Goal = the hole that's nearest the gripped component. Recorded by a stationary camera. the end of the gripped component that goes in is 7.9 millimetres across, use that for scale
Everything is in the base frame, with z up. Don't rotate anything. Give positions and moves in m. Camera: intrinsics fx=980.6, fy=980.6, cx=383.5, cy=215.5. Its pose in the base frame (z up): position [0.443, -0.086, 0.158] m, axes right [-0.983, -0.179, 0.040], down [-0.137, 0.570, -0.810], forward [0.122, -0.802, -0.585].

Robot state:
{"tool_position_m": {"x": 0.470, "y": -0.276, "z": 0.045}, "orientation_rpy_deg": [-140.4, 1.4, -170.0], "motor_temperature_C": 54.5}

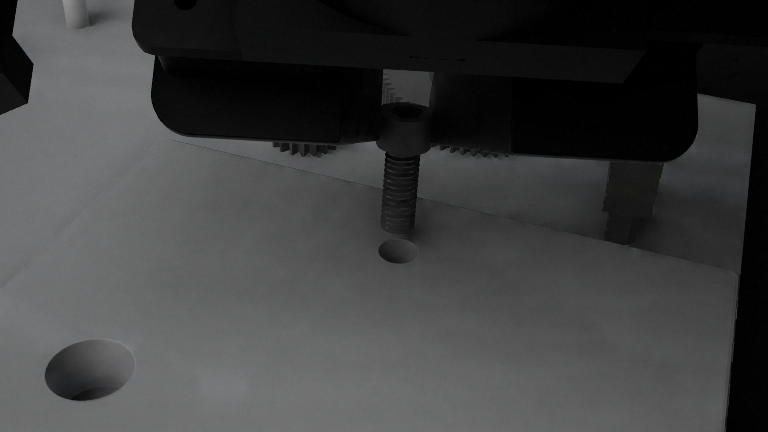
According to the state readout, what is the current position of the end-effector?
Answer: {"x": 0.470, "y": -0.276, "z": 0.045}
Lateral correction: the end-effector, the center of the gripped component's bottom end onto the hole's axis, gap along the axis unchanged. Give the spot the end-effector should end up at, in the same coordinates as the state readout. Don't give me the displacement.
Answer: {"x": 0.469, "y": -0.273, "z": 0.045}
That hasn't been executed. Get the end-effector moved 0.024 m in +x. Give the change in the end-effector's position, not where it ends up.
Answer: {"x": 0.024, "y": 0.000, "z": 0.000}
